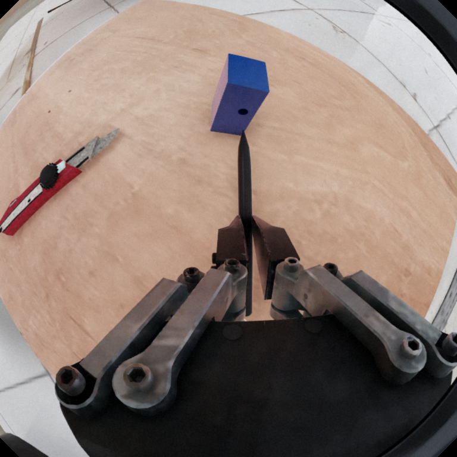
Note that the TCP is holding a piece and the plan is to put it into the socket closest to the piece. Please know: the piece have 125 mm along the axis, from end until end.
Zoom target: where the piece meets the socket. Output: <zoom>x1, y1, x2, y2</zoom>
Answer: <zoom>190, 70, 290, 170</zoom>
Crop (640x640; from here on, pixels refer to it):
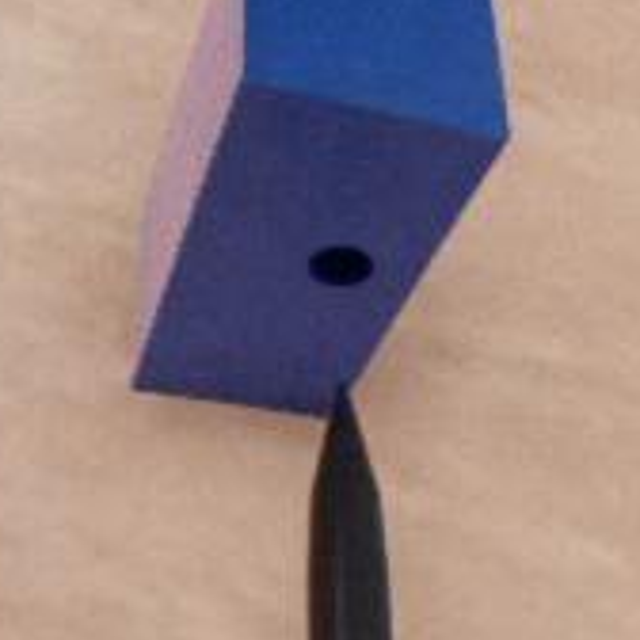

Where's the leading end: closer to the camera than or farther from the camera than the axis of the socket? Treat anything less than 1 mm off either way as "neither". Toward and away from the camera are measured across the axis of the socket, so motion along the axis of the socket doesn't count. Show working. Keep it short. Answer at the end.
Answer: Leading end at x=341, y=382, socket at x=340, y=266
Gap along the axis ≈ 15.2 mm
Pushed straight in, it lands at x=338, y=276
Its miss has a component of 9.8 px farther from the camera
Scale that way ≈ 5.38 px/mm
Offset = 9.8 / 5.38 = 1.8 mm
=> farther

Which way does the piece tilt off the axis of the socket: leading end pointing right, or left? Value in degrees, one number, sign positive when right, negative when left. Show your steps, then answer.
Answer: Leading end at x=341, y=382
20 mm back along its center line: x=346, y=550
If it were straight, that would be at x=344, y=540
The difference has a component of 2.7 px right
At about 9.71 px/mm, that's 2.7 / 9.71 = 0.3 mm
Its rear end leans asin(0.3 / 20) = 1° that way, so its leading end points left
=> -1

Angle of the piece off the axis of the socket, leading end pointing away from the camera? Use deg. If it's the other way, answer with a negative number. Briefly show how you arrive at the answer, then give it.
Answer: Leading end at x=341, y=382
20 mm back along its center line: x=346, y=550
If it were straight, that would be at x=344, y=540
The difference has a component of 10.6 px farther from the camera
At about 4.46 px/mm, that's 10.6 / 4.46 = 2.4 mm
Its rear end leans asin(2.4 / 20) = 7° that way, so its leading end points closer to the camera
=> -7

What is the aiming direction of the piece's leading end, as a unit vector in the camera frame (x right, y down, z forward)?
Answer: [-0.01, -1.00, 0.03]

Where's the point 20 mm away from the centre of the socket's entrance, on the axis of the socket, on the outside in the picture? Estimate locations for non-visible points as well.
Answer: x=343, y=408
